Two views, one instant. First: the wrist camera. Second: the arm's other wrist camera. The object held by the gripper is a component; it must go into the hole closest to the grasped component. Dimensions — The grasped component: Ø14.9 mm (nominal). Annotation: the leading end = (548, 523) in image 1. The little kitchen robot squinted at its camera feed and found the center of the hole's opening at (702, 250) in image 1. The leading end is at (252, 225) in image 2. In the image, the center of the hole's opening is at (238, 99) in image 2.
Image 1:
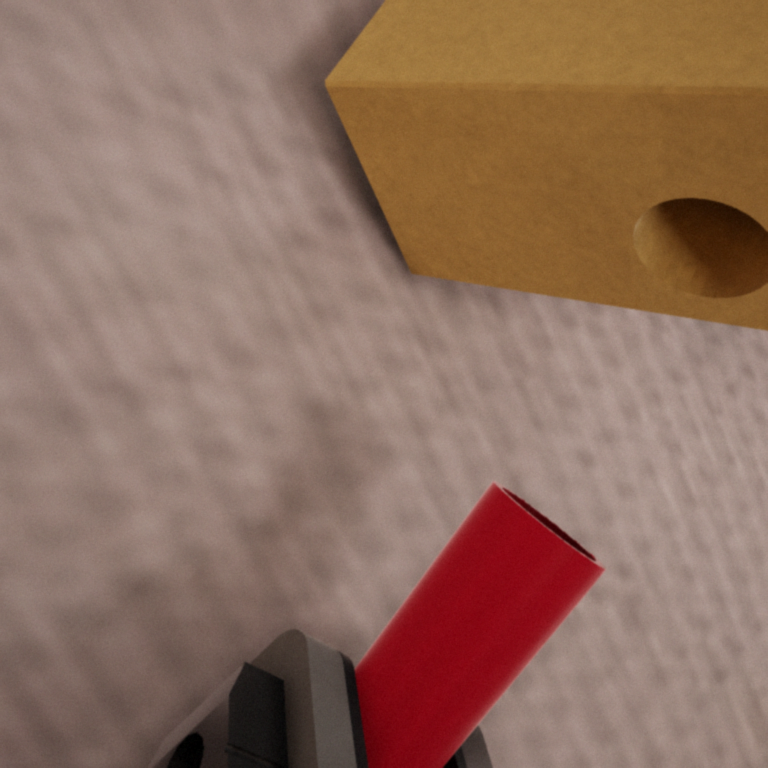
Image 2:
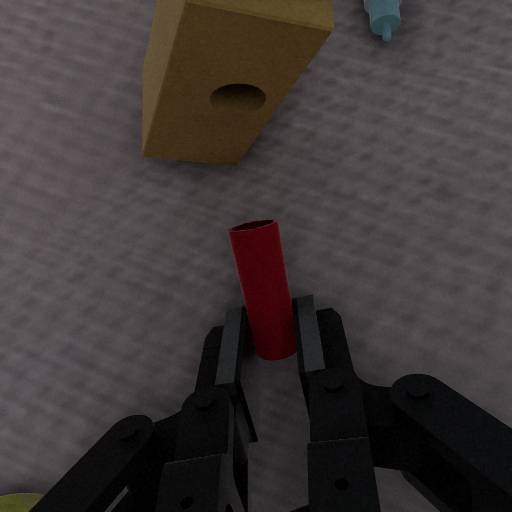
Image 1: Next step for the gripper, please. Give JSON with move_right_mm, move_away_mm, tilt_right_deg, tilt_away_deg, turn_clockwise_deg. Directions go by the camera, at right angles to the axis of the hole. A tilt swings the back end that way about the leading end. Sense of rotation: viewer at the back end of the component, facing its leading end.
{"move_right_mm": 3.7, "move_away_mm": -6.4, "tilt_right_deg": 14, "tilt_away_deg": -24, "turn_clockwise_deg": 0}

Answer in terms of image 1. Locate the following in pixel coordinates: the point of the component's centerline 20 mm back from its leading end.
(436, 667)

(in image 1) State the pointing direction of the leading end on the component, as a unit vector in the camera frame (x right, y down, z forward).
[0.60, -0.80, -0.05]

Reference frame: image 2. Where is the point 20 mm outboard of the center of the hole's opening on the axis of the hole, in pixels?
(240, 161)

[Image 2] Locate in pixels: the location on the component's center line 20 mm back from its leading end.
(265, 289)

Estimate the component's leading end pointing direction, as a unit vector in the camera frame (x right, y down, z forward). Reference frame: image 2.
[-0.20, -0.96, -0.21]

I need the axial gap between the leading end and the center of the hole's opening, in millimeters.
37.0

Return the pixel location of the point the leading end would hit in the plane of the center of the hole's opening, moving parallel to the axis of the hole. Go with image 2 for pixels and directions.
(247, 111)

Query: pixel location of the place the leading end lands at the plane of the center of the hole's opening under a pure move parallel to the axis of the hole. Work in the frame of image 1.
(659, 272)
